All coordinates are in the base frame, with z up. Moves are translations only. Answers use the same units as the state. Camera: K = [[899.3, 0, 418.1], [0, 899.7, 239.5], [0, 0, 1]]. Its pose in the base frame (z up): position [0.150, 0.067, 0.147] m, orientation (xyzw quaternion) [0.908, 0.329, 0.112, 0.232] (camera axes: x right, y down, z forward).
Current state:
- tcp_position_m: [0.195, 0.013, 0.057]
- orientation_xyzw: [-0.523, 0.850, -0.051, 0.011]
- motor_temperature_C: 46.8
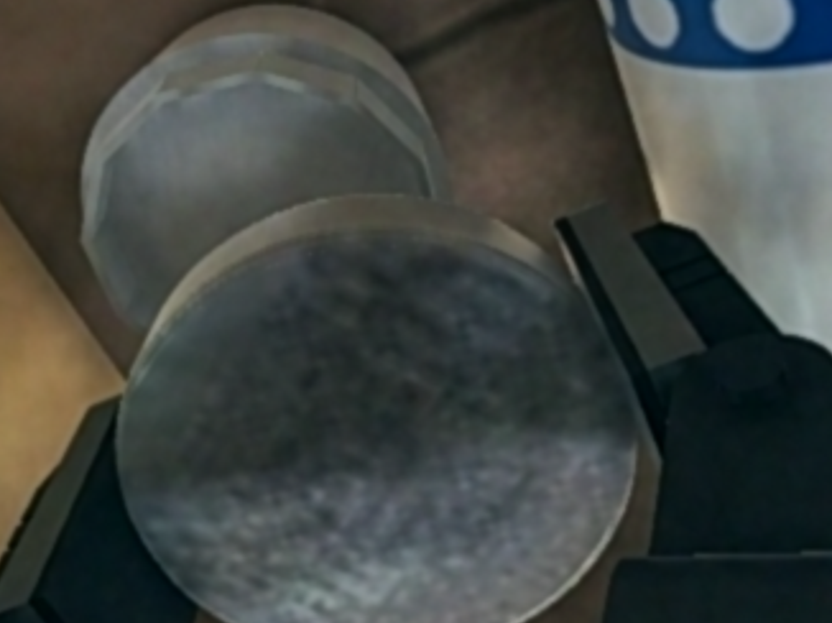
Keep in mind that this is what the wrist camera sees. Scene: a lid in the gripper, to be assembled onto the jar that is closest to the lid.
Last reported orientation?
[-0.523, 0.850, -0.051, 0.011]

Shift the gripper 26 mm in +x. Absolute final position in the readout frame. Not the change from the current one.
[0.221, 0.013, 0.057]
